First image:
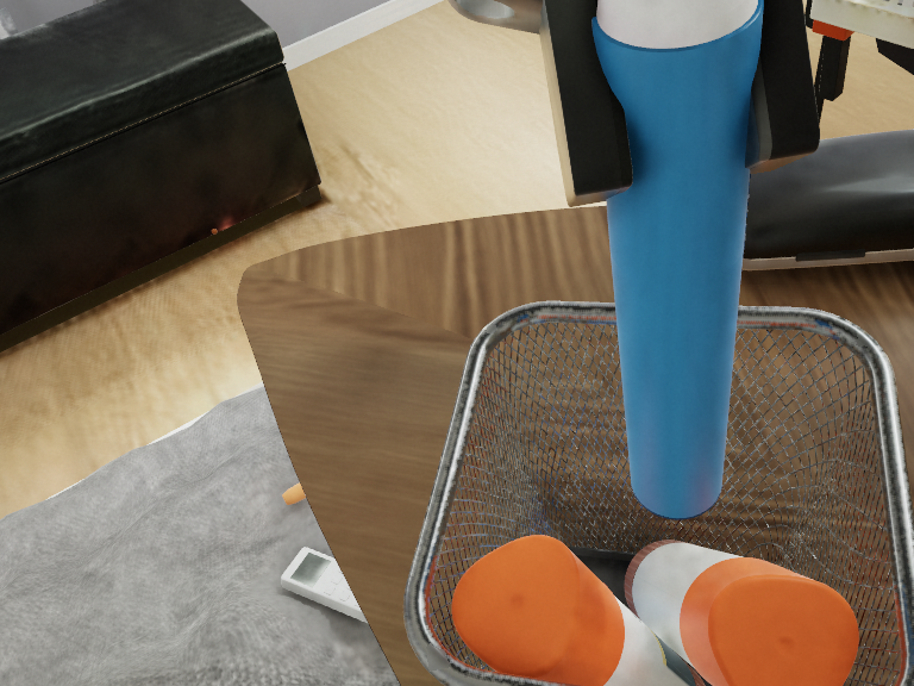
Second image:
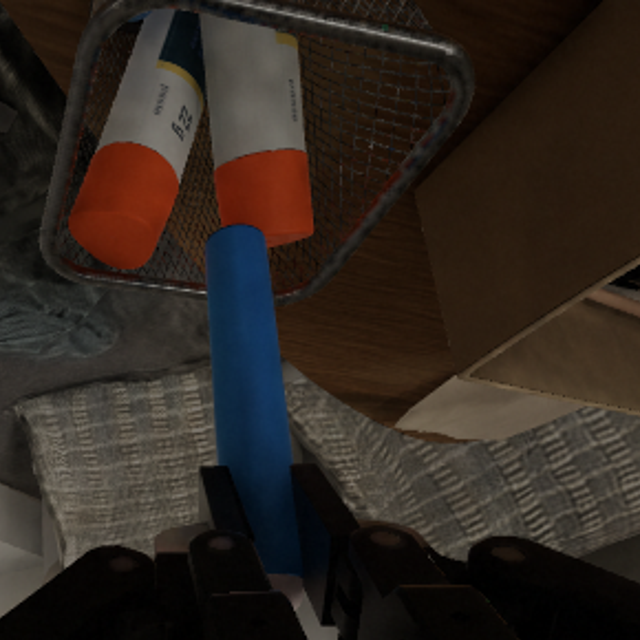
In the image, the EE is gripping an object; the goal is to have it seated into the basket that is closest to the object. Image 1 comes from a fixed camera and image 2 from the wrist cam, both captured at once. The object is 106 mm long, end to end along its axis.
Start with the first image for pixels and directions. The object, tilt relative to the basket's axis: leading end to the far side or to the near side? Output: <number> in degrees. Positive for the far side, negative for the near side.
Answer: -1

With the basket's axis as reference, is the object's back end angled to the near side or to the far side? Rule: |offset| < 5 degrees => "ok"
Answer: ok

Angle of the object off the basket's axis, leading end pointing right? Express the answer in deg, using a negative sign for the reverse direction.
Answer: +1

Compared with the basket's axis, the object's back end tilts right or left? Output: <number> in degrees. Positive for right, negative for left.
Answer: -1

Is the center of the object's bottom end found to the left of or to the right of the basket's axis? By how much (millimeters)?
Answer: right, 4 mm

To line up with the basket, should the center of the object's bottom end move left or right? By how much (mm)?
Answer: left, 4 mm

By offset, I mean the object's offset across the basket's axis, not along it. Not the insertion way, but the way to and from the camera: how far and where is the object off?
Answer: 8 mm too close to the camera

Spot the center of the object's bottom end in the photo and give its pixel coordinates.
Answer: (675, 480)

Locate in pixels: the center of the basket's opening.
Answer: (657, 476)

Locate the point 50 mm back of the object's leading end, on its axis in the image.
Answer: (675, 303)

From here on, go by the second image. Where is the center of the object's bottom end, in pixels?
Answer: (234, 245)

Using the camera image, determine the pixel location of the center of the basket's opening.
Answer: (228, 190)

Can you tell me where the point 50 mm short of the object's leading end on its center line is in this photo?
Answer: (249, 400)

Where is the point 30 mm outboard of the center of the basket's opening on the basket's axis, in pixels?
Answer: (238, 278)

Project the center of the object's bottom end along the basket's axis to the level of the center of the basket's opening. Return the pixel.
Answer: (231, 212)

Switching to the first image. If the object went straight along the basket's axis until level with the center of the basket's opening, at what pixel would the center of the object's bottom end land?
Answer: (674, 510)

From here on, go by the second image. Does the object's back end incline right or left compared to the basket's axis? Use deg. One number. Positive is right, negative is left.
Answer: -1
